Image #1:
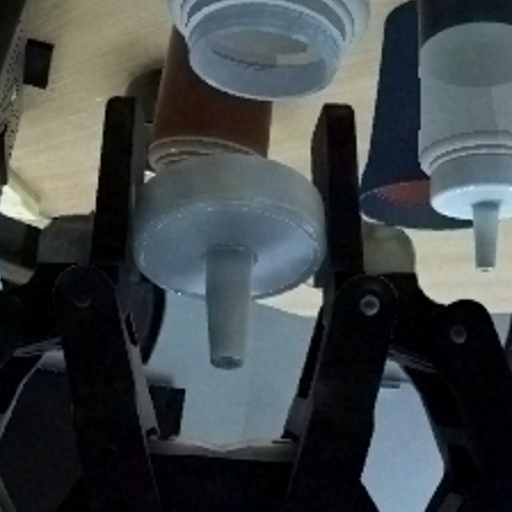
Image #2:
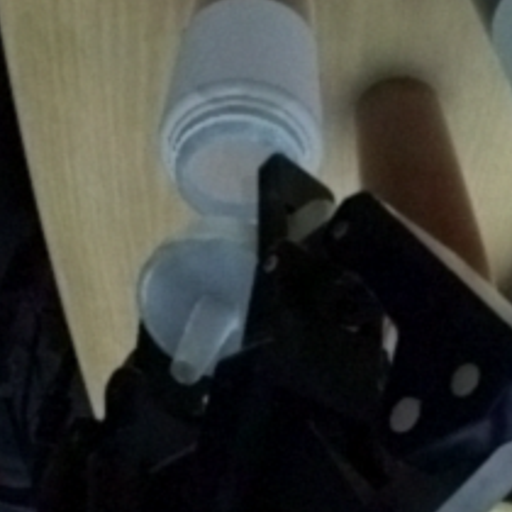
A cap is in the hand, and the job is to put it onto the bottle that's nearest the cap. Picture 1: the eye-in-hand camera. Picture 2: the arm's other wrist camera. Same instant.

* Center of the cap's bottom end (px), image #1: (228, 215)
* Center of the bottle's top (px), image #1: (261, 67)
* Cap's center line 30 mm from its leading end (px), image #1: (228, 346)
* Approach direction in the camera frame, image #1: [0.13, -0.93, 0.35]
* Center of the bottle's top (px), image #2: (237, 182)
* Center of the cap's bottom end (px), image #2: (228, 290)
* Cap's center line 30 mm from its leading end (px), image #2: (189, 362)
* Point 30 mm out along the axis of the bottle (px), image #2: (230, 263)
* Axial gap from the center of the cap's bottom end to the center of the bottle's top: 35.1 mm
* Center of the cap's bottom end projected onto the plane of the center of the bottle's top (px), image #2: (236, 193)
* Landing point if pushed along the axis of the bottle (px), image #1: (247, 70)

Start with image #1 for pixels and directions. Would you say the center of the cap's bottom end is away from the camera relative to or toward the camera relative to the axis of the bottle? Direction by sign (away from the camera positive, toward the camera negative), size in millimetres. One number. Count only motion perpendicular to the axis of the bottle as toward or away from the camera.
+2.4

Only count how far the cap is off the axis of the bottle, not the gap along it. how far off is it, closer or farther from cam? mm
farther, 2.4 mm

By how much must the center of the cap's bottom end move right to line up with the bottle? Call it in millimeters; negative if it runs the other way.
+3.2

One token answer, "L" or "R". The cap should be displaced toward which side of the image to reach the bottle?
R

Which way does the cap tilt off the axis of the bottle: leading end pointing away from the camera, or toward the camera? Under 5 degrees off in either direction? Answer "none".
Away

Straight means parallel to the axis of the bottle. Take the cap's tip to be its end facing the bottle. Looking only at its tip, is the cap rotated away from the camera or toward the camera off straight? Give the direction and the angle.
Away from the camera, 21°

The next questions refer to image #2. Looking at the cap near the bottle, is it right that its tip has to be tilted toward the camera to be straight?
Yes

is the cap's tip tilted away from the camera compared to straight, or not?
yes
